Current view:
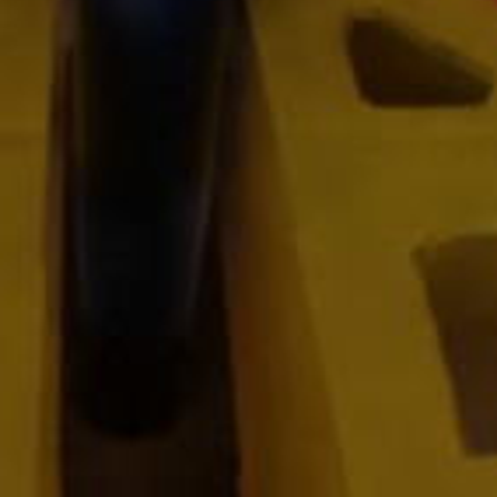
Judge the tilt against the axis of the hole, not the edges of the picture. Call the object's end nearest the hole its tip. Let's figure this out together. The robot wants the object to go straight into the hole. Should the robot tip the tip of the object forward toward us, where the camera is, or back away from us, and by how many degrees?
Forward toward us, 7 degrees.

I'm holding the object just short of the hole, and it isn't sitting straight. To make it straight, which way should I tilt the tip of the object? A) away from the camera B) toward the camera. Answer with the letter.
B

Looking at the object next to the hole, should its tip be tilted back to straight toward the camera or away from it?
Its tip should be tilted back toward the camera.

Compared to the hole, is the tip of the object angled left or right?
Right.

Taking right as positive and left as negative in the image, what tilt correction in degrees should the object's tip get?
-3°

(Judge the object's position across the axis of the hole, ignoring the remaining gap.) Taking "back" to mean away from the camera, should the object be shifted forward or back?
forward

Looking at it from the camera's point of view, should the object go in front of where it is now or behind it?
front
